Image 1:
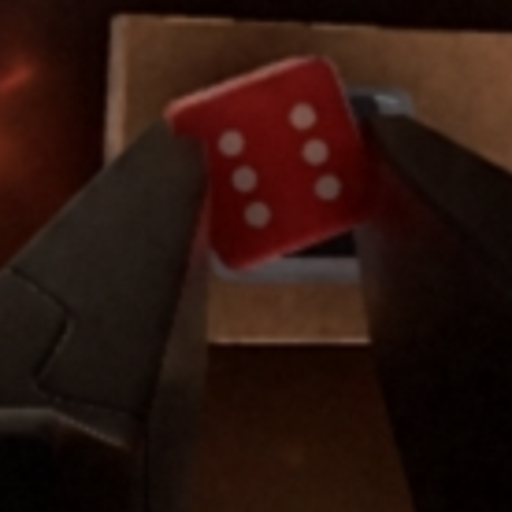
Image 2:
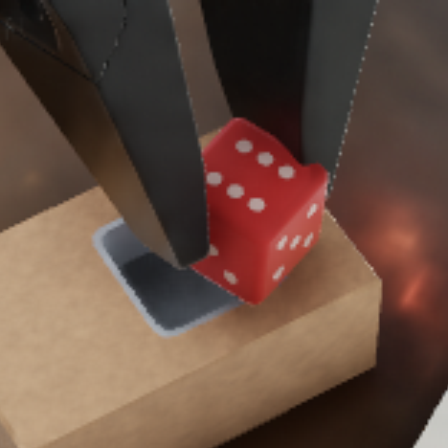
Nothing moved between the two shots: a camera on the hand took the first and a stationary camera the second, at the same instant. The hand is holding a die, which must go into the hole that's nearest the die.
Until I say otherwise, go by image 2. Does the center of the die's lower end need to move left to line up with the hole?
Yes
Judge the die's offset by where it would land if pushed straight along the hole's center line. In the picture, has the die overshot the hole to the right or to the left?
It has overshot to the right.
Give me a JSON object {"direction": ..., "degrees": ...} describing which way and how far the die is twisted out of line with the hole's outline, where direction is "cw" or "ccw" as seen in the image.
{"direction": "ccw", "degrees": 23}
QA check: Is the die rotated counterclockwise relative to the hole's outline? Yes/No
Yes
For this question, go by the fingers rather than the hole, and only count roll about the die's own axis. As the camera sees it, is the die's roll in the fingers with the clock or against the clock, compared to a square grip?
against the clock
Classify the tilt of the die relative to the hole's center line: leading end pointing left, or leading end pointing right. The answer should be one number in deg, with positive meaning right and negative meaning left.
-3
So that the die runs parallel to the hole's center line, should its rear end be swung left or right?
Left
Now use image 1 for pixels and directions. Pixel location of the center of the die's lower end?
(257, 153)
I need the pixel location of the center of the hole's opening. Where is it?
(314, 184)
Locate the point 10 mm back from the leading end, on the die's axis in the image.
(272, 162)
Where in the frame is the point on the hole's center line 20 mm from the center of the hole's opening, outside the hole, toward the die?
(372, 215)
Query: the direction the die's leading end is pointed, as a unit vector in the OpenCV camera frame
[-0.01, 0.05, 1.00]
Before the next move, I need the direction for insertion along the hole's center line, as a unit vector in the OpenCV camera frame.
[-0.06, 0.03, 1.00]
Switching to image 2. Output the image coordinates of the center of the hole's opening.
(189, 256)
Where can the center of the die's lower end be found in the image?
(242, 246)
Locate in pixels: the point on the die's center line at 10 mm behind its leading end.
(247, 196)
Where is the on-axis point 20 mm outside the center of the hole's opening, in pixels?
(188, 154)
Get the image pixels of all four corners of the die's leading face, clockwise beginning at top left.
(228, 180), (324, 239), (256, 314), (160, 254)
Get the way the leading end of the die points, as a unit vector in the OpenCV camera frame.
[-0.03, 0.54, 0.84]
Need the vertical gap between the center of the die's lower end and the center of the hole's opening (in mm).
1.3
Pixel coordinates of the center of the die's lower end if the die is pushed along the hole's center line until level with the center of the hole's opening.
(242, 252)
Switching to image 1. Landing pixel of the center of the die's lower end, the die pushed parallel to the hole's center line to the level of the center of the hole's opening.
(254, 152)
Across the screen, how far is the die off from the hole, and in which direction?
5.6 mm to the left
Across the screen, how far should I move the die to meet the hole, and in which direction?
5.6 mm to the right
